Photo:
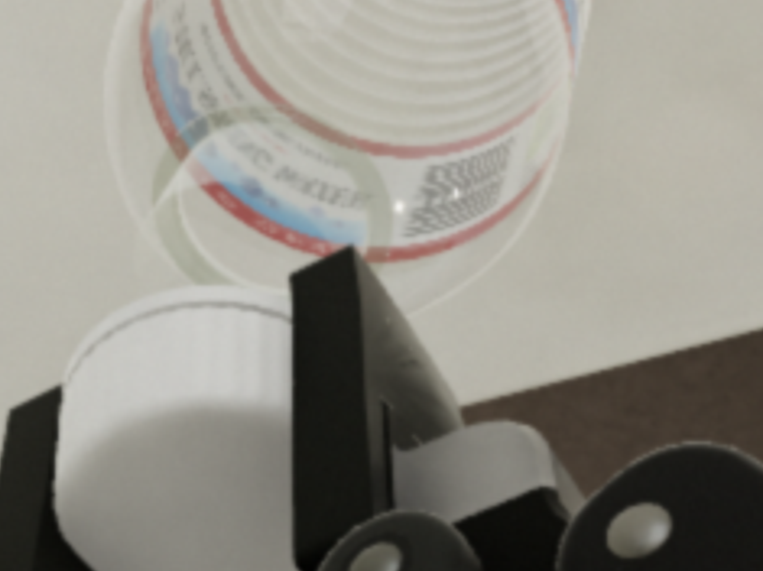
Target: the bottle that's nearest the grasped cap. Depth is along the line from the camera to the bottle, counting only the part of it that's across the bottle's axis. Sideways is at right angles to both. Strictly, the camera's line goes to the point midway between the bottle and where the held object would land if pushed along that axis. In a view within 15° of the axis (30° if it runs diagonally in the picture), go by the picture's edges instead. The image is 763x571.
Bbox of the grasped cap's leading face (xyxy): [62, 285, 357, 504]
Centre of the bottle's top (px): [268, 218]
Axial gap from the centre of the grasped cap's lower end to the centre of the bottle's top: 39.6 mm
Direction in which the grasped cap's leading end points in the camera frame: [-0.02, -0.55, 0.83]

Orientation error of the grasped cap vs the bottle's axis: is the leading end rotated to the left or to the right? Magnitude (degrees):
Left, 18.1°

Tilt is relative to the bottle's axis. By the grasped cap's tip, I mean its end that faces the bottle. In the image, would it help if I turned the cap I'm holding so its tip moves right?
Yes

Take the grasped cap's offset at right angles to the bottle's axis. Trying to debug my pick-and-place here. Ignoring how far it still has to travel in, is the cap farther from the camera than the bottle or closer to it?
Closer

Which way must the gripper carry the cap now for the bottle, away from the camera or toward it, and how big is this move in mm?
Away from the camera, 4.8 mm.

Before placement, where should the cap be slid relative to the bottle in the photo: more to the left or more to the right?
It should be slid more to the left.
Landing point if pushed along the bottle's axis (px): [310, 201]
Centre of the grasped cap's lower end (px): [210, 400]
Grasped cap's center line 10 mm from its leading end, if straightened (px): [178, 466]
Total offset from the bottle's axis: 5.9 mm
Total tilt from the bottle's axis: 18.1°
